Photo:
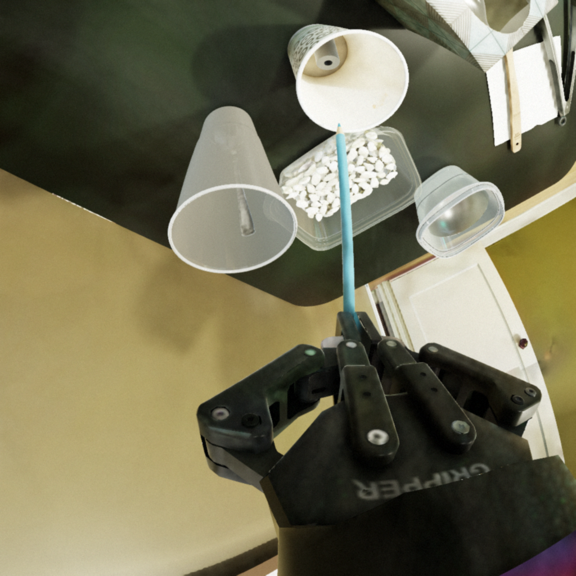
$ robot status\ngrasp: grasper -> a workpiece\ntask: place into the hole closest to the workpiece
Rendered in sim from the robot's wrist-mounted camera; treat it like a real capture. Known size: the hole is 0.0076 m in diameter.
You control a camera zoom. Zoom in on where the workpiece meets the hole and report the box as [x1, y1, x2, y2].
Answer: [250, 0, 410, 160]
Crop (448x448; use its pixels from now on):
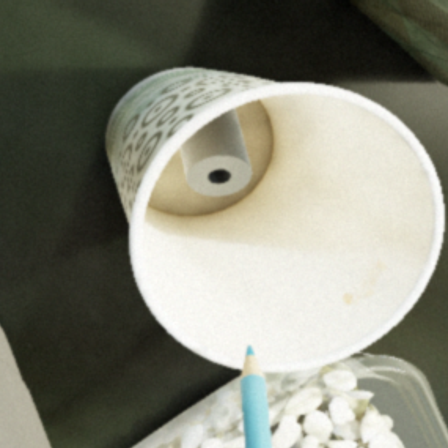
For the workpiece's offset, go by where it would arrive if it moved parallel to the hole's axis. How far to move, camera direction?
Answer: 9 mm away from the camera.
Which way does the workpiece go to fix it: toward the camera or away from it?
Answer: Away from the camera, 9 mm.
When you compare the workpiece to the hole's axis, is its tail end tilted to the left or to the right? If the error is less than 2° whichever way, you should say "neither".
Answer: Left
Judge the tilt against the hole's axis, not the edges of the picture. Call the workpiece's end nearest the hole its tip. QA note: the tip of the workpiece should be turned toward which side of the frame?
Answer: Left
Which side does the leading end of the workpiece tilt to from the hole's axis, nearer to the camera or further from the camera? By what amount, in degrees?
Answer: Further, 13°
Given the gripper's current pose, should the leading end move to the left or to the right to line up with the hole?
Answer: Right
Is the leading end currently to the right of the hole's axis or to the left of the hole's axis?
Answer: Left
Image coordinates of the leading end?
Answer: [249, 345]
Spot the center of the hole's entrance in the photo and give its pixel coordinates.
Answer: [219, 176]
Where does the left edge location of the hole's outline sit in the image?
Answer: [207, 178]
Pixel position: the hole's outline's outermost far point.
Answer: [221, 183]
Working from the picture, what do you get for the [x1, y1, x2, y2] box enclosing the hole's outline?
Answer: [207, 169, 231, 183]
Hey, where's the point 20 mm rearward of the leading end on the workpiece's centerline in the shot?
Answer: [254, 398]
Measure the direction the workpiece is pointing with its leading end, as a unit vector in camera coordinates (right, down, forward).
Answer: [0.02, -0.98, 0.20]
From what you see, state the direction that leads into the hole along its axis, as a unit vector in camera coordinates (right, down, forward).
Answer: [-0.09, -1.00, -0.01]
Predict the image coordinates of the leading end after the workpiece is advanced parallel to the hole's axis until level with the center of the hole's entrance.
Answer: [211, 159]
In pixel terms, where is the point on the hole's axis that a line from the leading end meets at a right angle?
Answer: [256, 360]
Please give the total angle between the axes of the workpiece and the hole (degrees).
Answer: 14°
